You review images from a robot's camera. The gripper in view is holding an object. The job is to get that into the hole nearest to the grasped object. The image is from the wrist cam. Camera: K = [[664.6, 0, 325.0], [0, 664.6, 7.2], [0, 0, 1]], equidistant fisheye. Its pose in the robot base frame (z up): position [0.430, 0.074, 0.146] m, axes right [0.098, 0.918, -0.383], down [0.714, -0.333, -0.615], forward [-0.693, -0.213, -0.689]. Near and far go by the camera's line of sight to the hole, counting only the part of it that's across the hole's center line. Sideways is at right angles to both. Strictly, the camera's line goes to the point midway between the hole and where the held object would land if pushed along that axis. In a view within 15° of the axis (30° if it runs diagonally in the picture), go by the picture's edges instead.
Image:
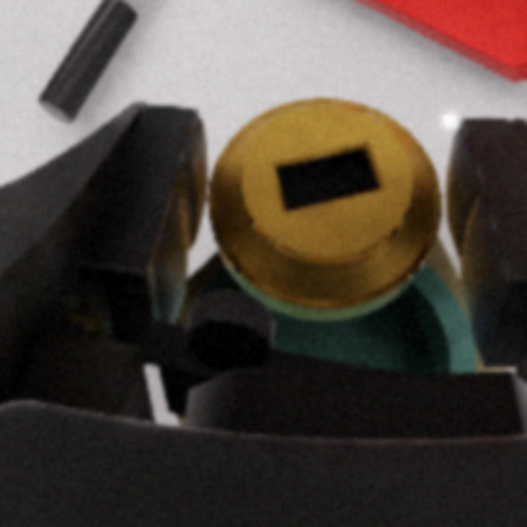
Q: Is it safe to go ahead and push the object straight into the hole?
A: No. Swing the object's rear end 4° right and 6° away from the camera, pivoting on its leading end. Shift the object 12.6 mm right and 23.8 mm towards the camera. Then guide it straight in.
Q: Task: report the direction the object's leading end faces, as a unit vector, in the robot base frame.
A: [-0.06, -0.41, -0.91]
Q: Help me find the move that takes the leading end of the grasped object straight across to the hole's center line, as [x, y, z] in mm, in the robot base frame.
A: [26.9, 0.2, -0.1]
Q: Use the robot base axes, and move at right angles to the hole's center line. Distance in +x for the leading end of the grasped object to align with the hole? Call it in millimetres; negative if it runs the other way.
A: 26.9
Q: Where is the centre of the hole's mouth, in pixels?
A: (334, 356)
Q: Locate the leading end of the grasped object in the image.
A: (323, 215)
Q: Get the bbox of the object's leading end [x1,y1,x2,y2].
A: [213, 121, 433, 321]
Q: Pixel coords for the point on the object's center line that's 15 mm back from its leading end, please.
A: (326, 181)
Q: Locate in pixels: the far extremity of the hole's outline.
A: (374, 259)
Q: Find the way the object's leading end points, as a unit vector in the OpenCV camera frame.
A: [-0.04, 0.65, 0.76]
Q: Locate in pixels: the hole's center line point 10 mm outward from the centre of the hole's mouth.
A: (343, 342)
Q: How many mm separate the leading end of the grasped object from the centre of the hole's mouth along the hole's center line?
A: 6.6 mm
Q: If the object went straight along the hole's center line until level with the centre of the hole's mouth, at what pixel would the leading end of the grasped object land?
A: (319, 229)
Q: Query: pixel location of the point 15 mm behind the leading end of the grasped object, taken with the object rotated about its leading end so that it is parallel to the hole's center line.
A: (336, 176)
